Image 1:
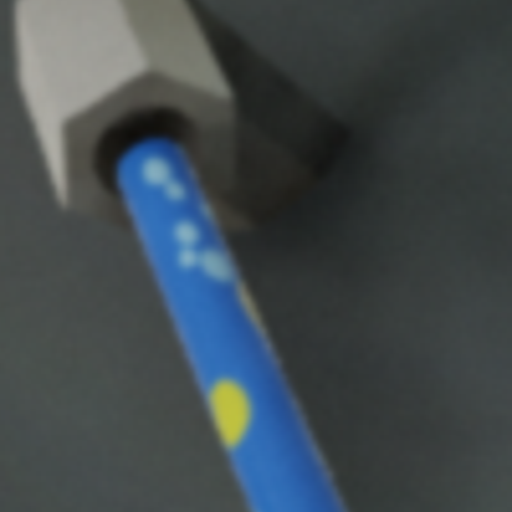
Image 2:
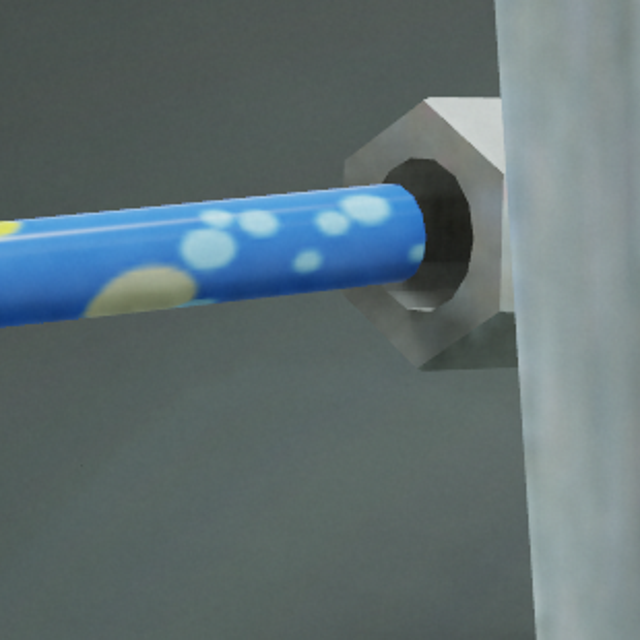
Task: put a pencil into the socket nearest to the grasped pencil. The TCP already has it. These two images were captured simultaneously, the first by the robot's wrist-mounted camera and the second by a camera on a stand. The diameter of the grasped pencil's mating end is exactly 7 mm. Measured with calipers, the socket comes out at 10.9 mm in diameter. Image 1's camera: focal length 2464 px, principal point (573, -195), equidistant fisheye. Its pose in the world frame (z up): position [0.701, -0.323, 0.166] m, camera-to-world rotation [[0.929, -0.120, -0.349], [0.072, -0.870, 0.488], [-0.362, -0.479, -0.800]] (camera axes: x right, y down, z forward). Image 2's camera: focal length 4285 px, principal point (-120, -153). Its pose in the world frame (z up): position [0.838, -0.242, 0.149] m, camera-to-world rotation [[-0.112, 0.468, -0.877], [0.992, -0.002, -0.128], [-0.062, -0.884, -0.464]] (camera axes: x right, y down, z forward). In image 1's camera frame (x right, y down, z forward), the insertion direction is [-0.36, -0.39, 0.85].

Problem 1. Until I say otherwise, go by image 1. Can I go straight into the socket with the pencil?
No. Swing the pencil's tail end 6 deg toward the camera, pivoting on its leading end. Then slide it straight in.
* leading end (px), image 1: (152, 167)
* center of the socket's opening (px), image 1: (149, 155)
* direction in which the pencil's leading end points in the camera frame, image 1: [-0.38, -0.48, 0.79]
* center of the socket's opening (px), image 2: (420, 234)
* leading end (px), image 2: (397, 232)
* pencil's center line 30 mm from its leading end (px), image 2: (43, 270)
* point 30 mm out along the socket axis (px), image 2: (89, 239)
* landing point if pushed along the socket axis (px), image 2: (418, 232)
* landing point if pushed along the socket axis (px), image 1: (147, 156)

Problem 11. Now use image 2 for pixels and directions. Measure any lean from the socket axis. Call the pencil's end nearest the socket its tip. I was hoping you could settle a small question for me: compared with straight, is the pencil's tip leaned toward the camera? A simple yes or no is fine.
Yes

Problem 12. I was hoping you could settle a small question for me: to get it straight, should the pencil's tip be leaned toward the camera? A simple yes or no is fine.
No

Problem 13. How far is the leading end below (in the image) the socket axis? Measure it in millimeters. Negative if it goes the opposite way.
-0.1
